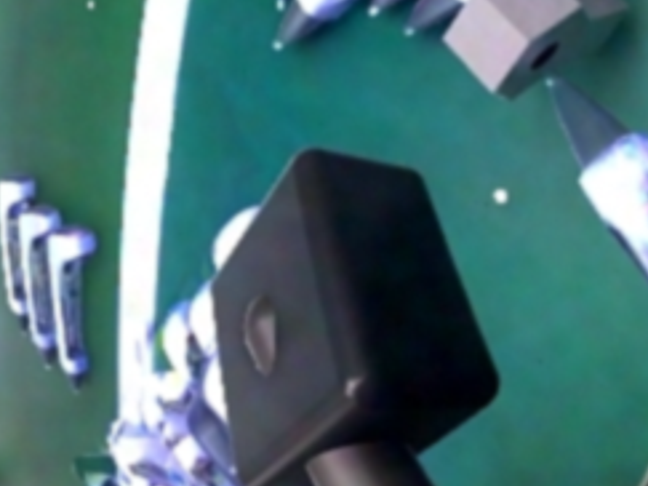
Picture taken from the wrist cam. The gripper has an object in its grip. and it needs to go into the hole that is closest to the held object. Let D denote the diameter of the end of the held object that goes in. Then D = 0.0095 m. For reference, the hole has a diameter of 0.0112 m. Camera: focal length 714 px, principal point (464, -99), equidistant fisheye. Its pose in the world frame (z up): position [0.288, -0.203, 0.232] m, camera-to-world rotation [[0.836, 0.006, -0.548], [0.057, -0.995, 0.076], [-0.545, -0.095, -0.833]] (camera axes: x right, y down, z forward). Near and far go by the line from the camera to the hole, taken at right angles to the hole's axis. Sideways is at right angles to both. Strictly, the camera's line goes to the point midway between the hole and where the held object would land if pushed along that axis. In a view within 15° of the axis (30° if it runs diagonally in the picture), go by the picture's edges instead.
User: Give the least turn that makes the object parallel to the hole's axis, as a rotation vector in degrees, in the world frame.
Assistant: [8, 10, 0]

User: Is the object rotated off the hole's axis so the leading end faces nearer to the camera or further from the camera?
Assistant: Further

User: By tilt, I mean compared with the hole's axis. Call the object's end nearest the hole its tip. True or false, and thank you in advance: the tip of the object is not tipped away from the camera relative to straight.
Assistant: False

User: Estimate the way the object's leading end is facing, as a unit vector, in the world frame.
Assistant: [-0.78, 0.59, -0.22]

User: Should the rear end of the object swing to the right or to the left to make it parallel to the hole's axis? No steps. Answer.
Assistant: Right

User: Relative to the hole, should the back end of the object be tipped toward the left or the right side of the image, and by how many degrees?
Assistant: Toward the right side, 5 degrees

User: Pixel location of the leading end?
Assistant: (547, 70)

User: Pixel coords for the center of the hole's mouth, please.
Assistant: (544, 56)

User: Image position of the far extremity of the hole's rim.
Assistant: (548, 59)

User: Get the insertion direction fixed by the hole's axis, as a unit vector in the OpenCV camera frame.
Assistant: [-0.63, -0.61, 0.48]

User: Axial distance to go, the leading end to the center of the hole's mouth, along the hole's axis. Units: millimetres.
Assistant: 3.6 mm

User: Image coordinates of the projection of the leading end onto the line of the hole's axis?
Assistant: (553, 64)

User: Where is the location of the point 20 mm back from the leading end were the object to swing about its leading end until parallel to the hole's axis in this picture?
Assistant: (594, 119)

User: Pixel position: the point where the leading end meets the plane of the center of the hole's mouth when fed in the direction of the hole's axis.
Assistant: (538, 62)
